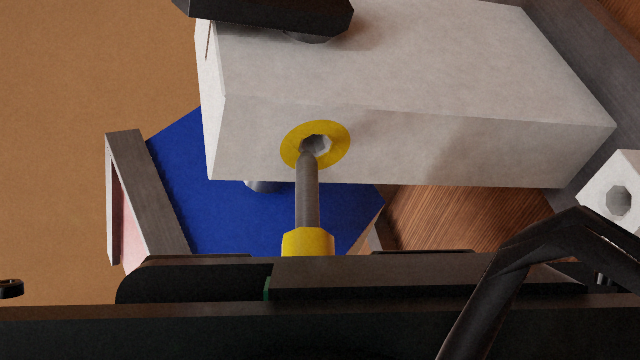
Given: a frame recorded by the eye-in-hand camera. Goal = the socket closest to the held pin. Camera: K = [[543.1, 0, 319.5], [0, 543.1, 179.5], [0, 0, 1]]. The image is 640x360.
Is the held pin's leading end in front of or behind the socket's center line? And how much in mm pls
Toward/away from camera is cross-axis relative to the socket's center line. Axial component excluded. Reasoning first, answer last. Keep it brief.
Leading end at (306, 153), socket at (315, 146)
Gap along the axis ≈ 1.1 mm
Pushed straight in, it lands at (306, 151)
Its miss has a component of 1.8 px away from the viewer
Scale that way ≈ 1.91 px/mm
Offset = 1.8 / 1.91 = 0.9 mm
Answer: Behind, 0.9 mm
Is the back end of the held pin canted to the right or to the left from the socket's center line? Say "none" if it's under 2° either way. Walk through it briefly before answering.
Leading end at (306, 153)
30 mm back along its center line: (307, 223)
If it were straight, that would be at (324, 218)
The difference has a component of 17.5 px to the left
At about 3.07 px/mm, that's 17.5 / 3.07 = 5.7 mm
Its back end leans asin(5.7 / 30) = 11° that way, so its leading end points to the right
Answer: Left
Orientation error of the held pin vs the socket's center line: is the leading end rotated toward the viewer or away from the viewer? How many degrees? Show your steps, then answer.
Leading end at (306, 153)
30 mm back along its center line: (307, 223)
If it were straight, that would be at (324, 218)
The difference has a component of 2.0 px away from the viewer
At about 1.81 px/mm, that's 2.0 / 1.81 = 1.1 mm
Its back end leans asin(1.1 / 30) = 2° that way, so its leading end points toward the viewer
Answer: Toward, 2°
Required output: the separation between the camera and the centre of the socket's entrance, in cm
19.6 cm
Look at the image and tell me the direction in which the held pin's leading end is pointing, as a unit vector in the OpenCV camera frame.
[-0.02, -0.80, 0.60]
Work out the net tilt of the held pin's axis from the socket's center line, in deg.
11°
